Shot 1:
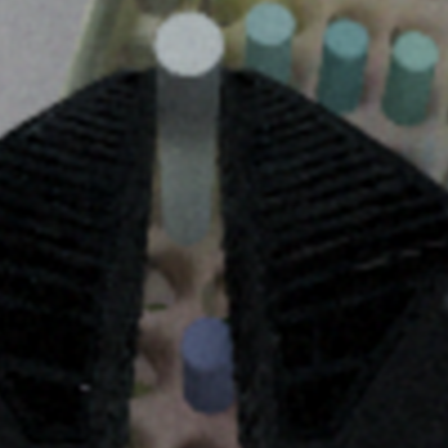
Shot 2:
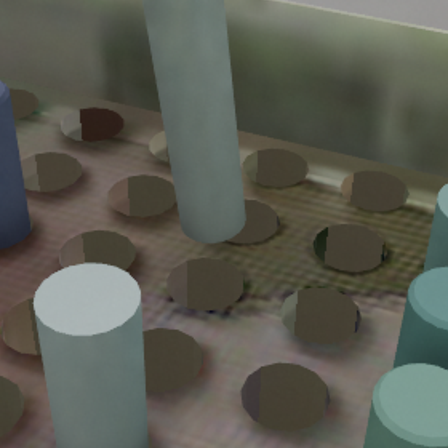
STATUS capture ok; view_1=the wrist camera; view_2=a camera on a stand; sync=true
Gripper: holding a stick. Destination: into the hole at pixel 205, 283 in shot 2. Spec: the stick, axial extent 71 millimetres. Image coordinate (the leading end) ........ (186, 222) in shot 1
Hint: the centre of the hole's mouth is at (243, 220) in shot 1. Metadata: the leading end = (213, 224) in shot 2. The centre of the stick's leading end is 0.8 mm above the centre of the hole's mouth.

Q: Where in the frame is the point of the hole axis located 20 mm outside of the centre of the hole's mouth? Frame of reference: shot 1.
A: (245, 165)
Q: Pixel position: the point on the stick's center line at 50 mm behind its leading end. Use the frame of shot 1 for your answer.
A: (188, 107)
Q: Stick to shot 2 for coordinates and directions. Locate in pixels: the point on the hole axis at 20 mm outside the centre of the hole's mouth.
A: (206, 134)
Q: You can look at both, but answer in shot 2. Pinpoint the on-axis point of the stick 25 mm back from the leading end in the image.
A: (188, 37)
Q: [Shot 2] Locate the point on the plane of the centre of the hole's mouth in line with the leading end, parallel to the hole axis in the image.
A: (213, 230)
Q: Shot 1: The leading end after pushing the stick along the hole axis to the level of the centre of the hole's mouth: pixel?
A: (186, 224)
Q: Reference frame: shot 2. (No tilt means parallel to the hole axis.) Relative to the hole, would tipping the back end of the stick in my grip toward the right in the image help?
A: Yes
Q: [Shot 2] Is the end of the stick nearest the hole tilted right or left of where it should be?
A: right
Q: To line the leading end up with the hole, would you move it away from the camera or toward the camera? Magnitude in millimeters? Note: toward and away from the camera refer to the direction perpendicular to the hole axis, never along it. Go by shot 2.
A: toward, 9.6 mm
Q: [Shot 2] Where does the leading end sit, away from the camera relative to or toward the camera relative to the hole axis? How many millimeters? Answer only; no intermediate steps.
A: away, 9.6 mm
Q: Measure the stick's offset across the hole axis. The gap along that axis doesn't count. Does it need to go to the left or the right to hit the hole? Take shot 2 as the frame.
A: left
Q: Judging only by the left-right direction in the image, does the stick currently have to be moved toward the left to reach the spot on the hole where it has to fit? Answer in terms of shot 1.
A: No
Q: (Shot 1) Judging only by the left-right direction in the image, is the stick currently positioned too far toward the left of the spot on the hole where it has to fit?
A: Yes
